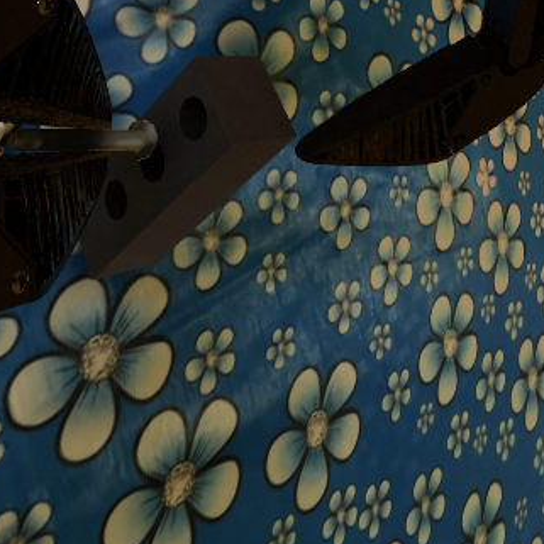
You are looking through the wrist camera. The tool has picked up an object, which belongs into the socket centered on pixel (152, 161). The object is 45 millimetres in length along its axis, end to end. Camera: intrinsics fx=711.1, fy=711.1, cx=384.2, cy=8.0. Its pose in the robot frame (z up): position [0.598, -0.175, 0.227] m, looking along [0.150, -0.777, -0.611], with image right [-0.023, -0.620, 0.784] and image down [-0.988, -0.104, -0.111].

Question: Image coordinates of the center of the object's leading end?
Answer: (147, 139)

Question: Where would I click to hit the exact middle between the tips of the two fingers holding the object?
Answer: (94, 139)

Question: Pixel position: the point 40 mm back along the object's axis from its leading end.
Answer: (30, 139)

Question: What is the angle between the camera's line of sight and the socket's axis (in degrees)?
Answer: 56°

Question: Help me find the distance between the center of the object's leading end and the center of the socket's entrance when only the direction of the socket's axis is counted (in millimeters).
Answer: 7 mm

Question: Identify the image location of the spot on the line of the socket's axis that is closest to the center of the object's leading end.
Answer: (133, 163)

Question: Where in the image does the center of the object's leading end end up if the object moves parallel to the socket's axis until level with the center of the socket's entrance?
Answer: (166, 137)

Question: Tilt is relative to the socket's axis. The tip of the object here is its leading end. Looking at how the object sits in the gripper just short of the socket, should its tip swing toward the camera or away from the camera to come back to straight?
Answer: Its tip should swing 14° toward the camera.

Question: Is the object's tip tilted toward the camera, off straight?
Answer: No.

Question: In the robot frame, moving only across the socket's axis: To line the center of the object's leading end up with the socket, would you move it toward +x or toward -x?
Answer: -x

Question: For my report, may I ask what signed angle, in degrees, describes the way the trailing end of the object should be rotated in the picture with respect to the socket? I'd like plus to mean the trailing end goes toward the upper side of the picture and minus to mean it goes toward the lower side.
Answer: -4°

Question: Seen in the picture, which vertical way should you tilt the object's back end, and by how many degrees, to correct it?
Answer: Down, 4°

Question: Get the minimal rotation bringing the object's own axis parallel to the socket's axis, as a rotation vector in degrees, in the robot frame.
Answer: [-14, -1, 6]

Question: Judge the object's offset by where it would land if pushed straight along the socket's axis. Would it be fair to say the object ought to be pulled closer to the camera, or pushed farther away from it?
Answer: pushed

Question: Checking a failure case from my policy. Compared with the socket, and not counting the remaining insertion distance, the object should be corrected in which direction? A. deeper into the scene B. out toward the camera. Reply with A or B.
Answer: A

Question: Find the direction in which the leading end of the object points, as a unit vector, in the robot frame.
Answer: [-0.04, -0.97, -0.23]
